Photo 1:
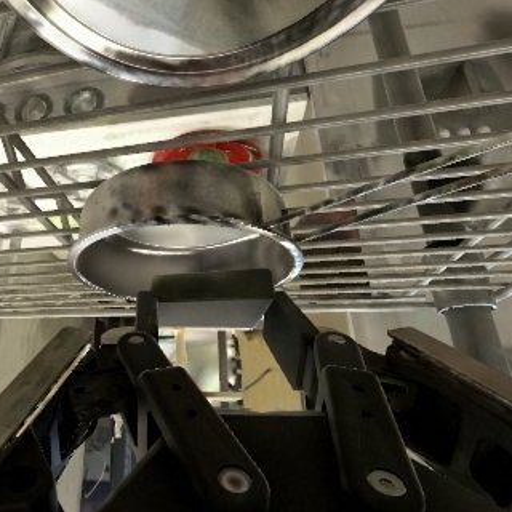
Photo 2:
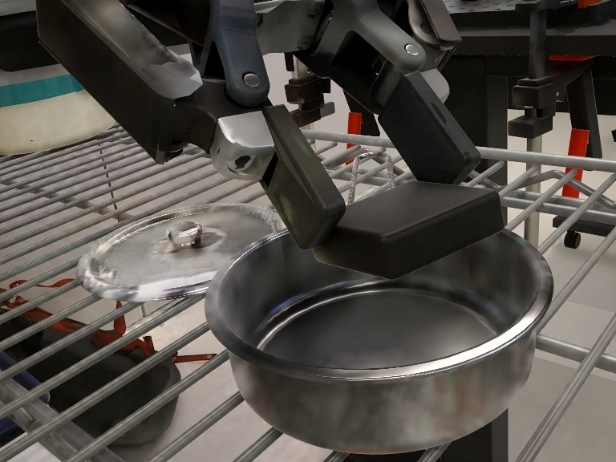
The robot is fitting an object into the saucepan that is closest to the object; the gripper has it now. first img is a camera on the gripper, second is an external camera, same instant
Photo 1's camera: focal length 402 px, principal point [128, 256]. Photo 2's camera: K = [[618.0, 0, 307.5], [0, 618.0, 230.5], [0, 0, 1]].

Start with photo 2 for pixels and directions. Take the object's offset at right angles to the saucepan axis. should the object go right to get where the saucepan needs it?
no

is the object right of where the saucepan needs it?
yes

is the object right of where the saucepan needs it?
yes

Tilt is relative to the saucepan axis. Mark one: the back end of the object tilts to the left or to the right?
left

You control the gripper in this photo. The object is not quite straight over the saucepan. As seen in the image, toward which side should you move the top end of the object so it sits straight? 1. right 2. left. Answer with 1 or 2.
1

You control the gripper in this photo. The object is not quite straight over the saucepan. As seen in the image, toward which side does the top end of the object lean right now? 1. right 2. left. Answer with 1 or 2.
2

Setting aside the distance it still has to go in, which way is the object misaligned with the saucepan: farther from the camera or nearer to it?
Farther

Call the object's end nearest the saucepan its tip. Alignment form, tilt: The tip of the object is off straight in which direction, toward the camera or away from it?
The tip is off straight by 6° toward the camera.

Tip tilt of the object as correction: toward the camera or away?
As correction, the tip should be tilted 6° away from the camera.

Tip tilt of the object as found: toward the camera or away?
As found, the tip is tilted 6° toward the camera.
